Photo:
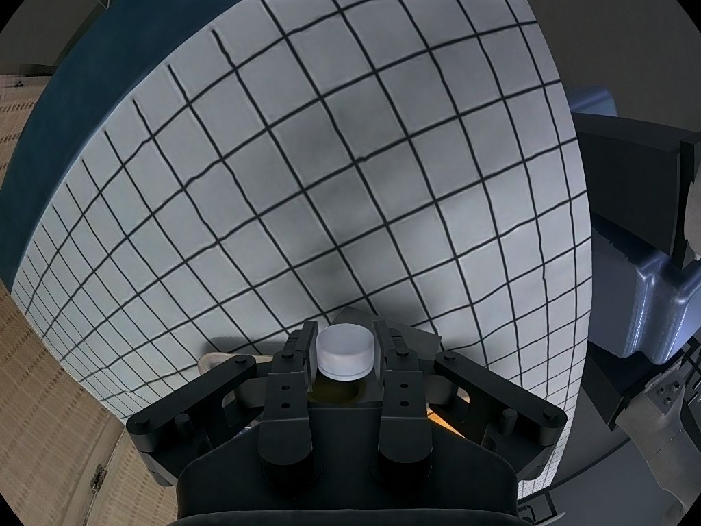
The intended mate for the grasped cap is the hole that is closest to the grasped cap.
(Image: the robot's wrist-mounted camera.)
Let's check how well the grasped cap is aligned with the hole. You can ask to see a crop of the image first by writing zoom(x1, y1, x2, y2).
zoom(290, 340, 410, 460)
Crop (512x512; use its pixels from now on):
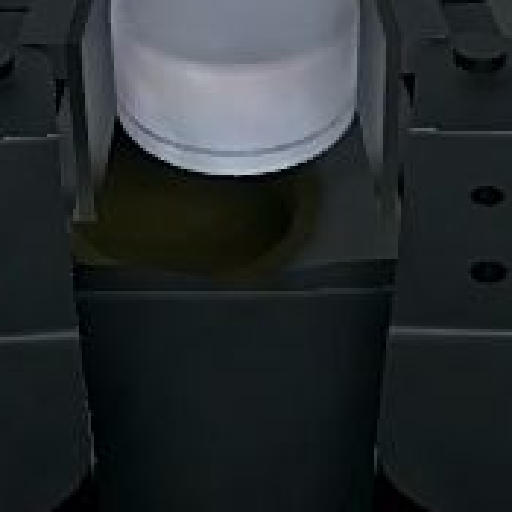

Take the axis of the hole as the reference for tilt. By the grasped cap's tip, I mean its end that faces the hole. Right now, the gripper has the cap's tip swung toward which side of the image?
Right

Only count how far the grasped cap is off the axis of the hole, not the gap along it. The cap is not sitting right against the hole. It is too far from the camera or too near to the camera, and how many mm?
Too far from the camera, by 2.1 mm.

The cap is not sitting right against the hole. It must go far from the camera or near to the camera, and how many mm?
Near to the camera, by 2.1 mm.

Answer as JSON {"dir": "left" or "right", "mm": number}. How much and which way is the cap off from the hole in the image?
{"dir": "right", "mm": 6.2}

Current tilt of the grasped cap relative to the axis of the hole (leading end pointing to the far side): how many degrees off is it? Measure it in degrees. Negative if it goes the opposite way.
-7.8

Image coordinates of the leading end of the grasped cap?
[236, 96]

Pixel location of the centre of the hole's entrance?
[178, 179]

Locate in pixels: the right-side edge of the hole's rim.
[300, 193]

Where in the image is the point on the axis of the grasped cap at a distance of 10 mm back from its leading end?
[235, 34]

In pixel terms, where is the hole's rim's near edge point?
[165, 276]

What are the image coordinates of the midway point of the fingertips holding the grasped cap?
[235, 9]

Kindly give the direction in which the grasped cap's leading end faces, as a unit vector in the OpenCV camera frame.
[0.01, 0.95, 0.32]

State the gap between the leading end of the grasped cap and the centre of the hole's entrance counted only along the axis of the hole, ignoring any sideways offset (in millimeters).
15.6 mm

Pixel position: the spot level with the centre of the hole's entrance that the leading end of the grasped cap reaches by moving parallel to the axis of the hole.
[225, 173]
